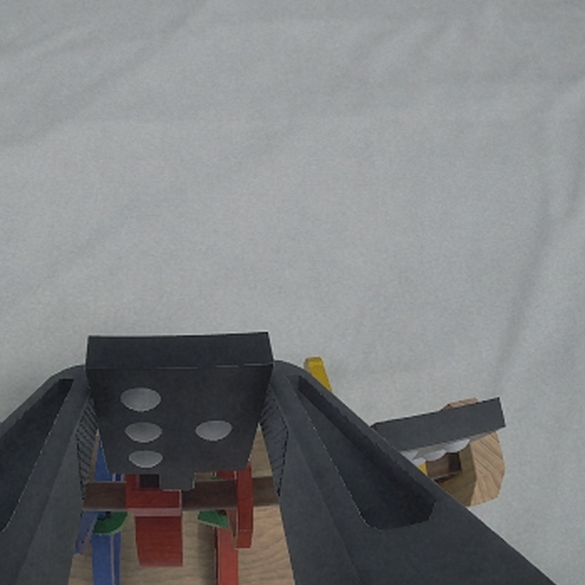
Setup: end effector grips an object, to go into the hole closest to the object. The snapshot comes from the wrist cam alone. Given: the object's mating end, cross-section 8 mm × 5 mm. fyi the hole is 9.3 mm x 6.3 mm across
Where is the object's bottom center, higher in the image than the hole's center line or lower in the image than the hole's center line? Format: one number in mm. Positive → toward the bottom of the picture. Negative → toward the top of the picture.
4.0
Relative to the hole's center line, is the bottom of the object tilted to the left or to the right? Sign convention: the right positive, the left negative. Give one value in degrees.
-2
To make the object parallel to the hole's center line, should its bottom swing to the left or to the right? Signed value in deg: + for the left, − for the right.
-2
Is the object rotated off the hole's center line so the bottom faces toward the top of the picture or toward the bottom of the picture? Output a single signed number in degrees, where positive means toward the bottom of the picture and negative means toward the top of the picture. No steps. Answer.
14
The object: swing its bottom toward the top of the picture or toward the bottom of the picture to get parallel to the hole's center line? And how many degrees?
up, 14°
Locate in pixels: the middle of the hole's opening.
(152, 476)
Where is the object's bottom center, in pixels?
(176, 484)
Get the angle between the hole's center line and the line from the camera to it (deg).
10°
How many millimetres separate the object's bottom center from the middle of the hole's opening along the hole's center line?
Unclear from nearly end-on: probably 7 to 23 mm. A side view would settle it.
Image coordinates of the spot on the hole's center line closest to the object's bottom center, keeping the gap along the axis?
(150, 469)
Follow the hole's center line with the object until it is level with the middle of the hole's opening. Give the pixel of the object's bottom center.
(177, 490)
